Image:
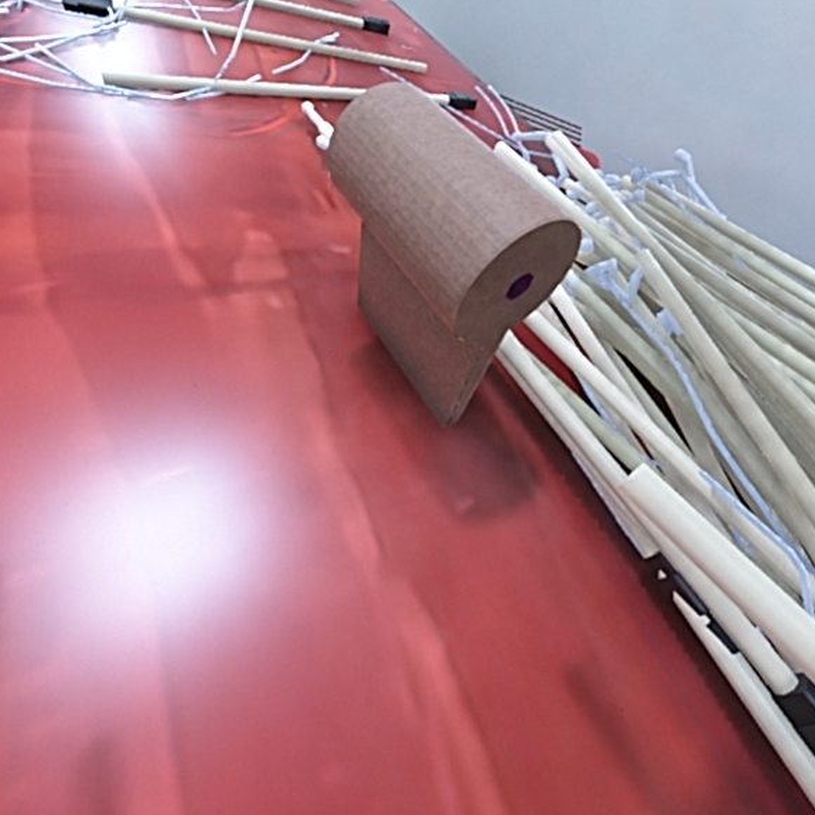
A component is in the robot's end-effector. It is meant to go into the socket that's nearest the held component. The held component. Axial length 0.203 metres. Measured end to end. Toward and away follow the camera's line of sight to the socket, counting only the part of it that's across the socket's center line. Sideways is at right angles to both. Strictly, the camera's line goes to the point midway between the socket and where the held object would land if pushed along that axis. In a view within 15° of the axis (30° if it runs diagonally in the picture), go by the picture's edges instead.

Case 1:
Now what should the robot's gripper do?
Tilt the component's tail end 6° left and 4° away from the camera, pivoting on its leading end. Shift the component 7.3 mm right and 7.2 mm away from the camera. Then push it straight in.
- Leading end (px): [630, 475]
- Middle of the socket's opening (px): [519, 286]
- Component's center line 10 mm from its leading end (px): [697, 538]
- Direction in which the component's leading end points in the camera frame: [-0.59, -0.62, 0.52]
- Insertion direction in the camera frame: [-0.55, -0.70, 0.44]
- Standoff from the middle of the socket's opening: 35.1 mm
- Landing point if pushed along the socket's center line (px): [477, 302]
